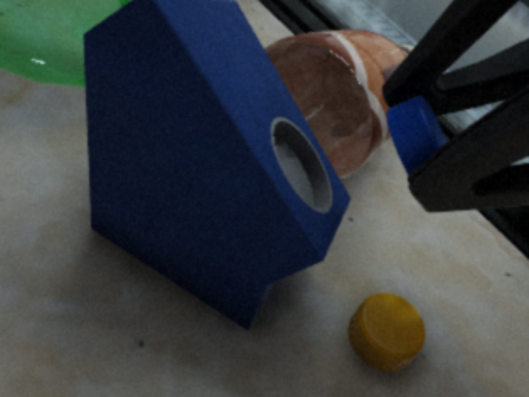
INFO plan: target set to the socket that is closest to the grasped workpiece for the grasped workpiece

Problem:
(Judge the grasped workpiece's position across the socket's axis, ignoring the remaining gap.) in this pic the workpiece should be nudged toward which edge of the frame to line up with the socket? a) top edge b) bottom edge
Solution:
a
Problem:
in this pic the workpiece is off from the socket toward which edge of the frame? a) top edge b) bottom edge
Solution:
b
